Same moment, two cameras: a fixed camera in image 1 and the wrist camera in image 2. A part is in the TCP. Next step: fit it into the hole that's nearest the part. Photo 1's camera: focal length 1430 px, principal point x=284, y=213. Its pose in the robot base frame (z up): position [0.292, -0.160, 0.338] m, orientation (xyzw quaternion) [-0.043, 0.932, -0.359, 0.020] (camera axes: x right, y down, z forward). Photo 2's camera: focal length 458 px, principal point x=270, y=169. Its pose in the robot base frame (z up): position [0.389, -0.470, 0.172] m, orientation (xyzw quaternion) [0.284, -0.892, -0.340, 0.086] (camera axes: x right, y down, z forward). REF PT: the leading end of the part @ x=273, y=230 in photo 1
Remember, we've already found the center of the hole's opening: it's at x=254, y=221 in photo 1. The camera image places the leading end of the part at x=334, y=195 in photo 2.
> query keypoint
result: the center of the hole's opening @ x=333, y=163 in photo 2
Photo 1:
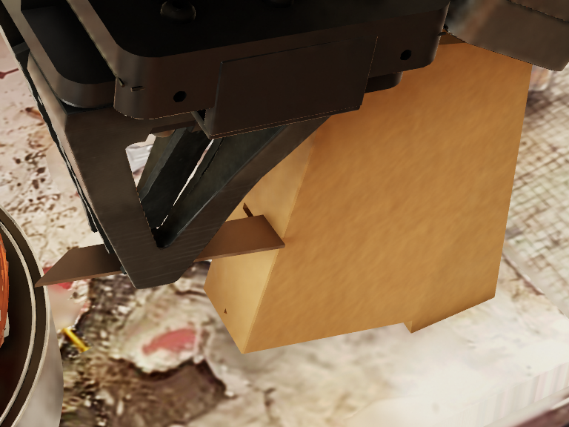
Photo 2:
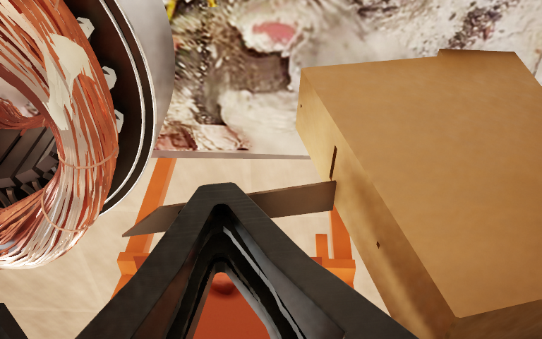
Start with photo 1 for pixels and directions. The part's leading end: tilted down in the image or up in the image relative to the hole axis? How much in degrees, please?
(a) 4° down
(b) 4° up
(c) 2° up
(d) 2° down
c
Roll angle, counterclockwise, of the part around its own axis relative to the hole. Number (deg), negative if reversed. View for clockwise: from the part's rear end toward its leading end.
+2
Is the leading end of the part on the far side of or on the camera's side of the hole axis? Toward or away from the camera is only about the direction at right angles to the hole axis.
Camera's side
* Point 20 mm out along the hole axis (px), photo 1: x=184, y=231
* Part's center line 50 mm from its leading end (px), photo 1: x=89, y=264
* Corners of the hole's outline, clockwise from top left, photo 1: x=244, y=202, x=266, y=235, x=264, y=242, x=242, y=208
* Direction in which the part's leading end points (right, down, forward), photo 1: [0.86, -0.15, 0.49]
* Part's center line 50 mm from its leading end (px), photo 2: x=172, y=219
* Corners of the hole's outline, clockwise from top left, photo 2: x=334, y=144, x=337, y=149, x=331, y=181, x=329, y=177
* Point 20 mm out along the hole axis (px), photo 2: x=270, y=172
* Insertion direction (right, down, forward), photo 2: [0.97, -0.13, 0.22]
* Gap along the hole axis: 0.2 mm
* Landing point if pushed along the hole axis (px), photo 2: x=334, y=195
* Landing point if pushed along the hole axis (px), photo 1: x=274, y=230
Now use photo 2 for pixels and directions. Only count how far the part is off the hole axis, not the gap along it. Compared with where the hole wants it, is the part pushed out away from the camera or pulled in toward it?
Pushed out
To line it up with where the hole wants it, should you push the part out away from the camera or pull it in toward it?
Pull in
